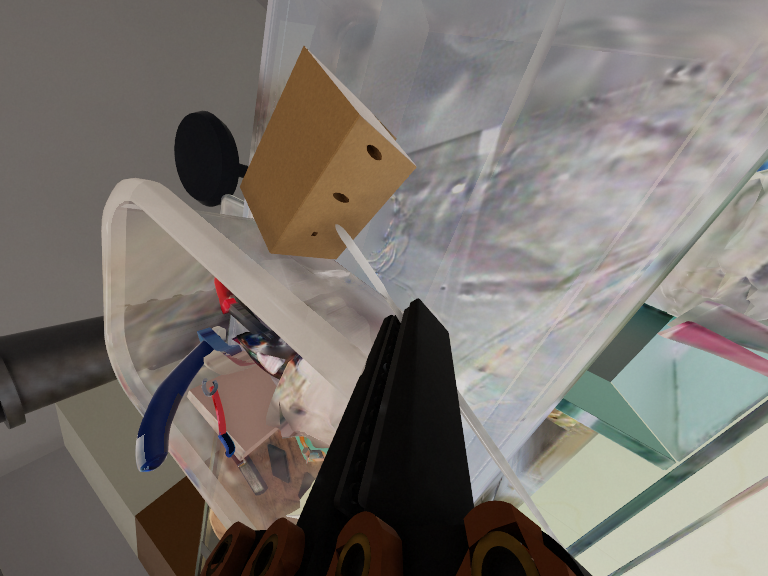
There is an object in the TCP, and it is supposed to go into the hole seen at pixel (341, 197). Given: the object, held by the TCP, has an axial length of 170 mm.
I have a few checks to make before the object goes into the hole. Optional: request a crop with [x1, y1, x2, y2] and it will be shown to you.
[270, 160, 400, 290]
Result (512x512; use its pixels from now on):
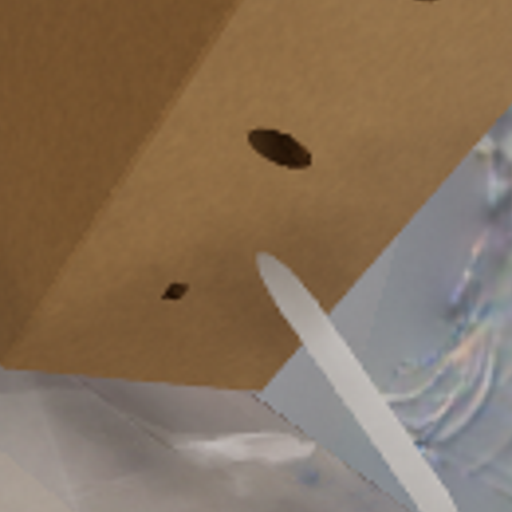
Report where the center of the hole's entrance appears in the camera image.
[281, 149]
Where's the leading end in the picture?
[263, 254]
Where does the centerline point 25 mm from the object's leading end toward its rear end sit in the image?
[401, 453]
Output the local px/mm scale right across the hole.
9.6
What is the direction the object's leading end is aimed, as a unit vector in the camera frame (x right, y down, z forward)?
[-0.57, -0.82, 0.01]
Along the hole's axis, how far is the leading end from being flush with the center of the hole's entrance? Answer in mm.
8 mm
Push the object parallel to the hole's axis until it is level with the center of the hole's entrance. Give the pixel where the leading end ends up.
[229, 197]
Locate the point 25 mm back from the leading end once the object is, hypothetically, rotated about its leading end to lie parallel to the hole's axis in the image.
[379, 446]
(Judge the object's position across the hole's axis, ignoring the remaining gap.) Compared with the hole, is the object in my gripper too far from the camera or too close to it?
It's too far from the camera.
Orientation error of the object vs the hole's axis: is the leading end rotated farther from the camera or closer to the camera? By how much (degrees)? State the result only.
closer, 17 degrees
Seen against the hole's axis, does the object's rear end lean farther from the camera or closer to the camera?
farther
